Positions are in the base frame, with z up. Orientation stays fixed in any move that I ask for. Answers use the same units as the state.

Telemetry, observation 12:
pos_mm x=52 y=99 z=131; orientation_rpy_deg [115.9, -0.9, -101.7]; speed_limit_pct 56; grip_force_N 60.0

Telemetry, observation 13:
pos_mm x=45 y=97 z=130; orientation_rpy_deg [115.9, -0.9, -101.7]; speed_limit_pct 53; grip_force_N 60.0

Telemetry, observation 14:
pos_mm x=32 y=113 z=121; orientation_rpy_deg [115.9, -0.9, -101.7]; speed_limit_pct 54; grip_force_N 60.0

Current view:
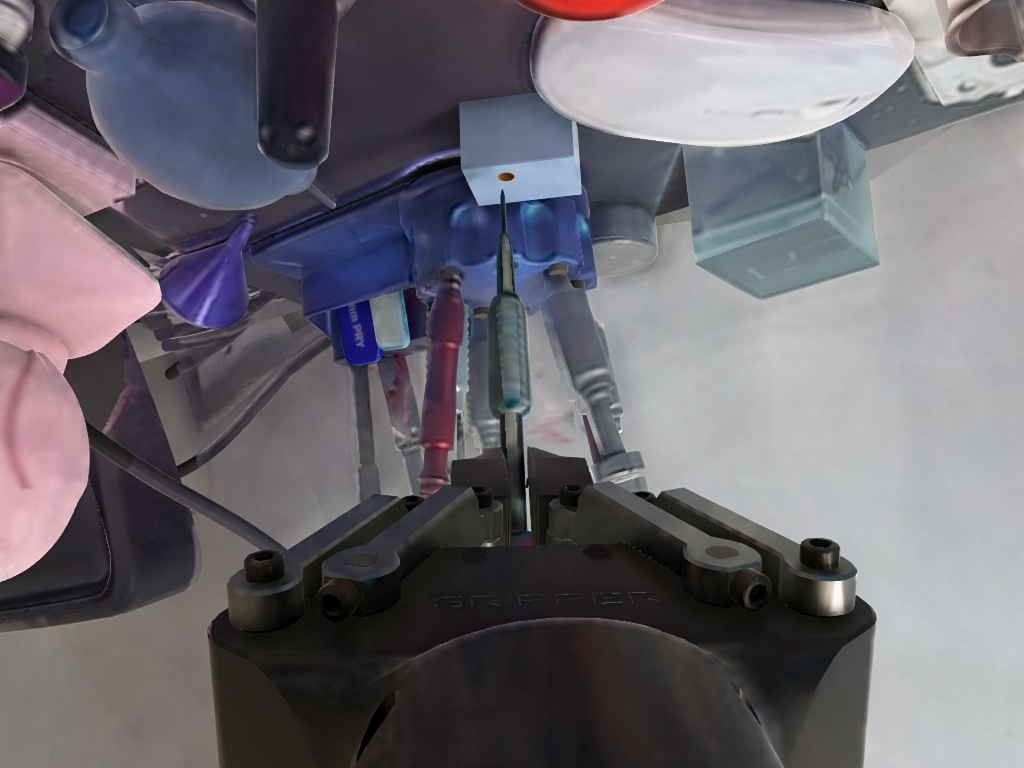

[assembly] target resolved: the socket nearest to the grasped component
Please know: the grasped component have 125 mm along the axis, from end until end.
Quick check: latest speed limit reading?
54%
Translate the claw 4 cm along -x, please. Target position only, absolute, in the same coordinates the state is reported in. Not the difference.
x=-8 y=113 z=121
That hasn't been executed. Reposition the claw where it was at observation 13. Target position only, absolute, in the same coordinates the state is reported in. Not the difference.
x=45 y=97 z=130
